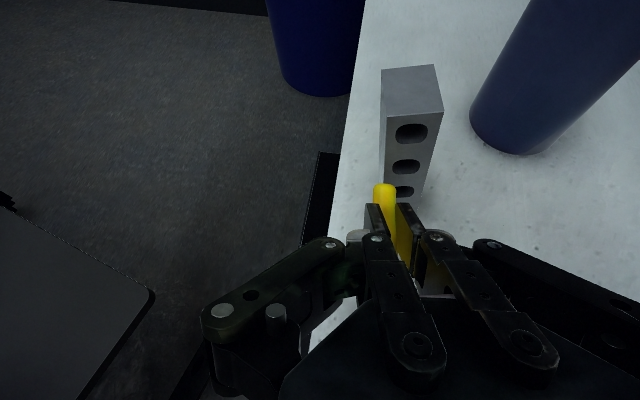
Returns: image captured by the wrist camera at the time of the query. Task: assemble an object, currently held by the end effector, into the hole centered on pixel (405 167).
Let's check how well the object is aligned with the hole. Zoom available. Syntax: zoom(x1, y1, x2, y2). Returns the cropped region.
zoom(320, 120, 440, 240)
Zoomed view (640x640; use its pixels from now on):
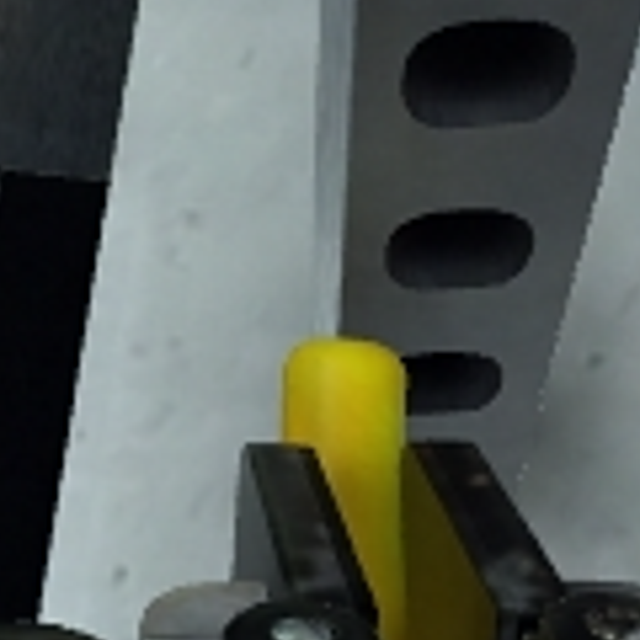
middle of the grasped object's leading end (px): (344, 348)
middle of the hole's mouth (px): (457, 252)
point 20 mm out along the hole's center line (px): (481, 426)
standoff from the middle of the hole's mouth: 6.0 mm
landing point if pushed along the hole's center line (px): (339, 299)

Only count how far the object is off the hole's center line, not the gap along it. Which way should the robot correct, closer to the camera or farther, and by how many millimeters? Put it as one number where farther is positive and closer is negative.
-5.9 mm

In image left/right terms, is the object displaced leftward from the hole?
Yes

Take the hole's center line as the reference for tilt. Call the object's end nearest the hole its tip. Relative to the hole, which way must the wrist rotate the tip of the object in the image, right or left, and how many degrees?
Left, 6 degrees

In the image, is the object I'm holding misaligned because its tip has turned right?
Yes

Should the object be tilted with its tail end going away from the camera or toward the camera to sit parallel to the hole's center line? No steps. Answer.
toward

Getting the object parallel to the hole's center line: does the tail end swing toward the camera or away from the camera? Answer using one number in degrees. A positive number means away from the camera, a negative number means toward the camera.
-12
